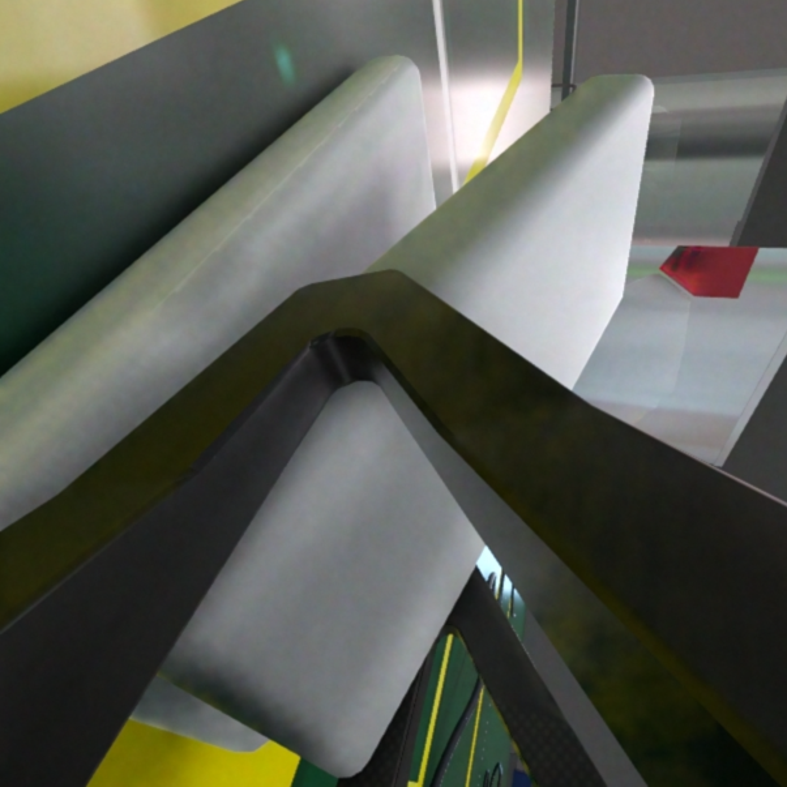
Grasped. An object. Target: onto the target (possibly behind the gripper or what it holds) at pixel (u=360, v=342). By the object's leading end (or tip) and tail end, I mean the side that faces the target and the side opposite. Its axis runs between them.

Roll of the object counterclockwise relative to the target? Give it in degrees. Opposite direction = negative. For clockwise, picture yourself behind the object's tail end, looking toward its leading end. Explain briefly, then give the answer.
Across its leading end, its midline runs from [440, 197] to [471, 434]
Matched to the target, that would run from [437, 201] to [473, 430]
So it's rolled about 2° clockwise
Answer: -2
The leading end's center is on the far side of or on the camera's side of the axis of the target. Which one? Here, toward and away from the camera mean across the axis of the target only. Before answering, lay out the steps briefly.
Leading end at [459, 340], target at [360, 342]
Gap along the axis ≈ 22.8 mm
Pushed straight on, it lands at [367, 332]
Its miss has a component of 5.6 px away from the camera
Scale that way ≈ 1.69 px/mm
Offset = 5.6 / 1.69 = 3.3 mm
Answer: Far side
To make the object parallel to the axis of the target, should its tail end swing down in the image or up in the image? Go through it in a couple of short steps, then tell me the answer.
Leading end at [459, 340]
10 mm back along its center line: [499, 351]
If it were straight, that would be at [503, 344]
The difference has a component of 7.8 px down in the image
At about 4.56 px/mm, that's 7.8 / 4.56 = 1.7 mm
Its tail end leans asin(1.7 / 10) = 10° that way, so its leading end points up in the image
Answer: Up
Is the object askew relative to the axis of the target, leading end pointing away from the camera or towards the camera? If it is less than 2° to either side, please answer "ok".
Away
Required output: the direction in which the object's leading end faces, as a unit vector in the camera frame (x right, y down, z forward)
[-0.83, -0.27, 0.49]
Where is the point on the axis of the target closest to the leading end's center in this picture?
[455, 351]
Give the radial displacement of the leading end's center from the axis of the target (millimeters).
4.1
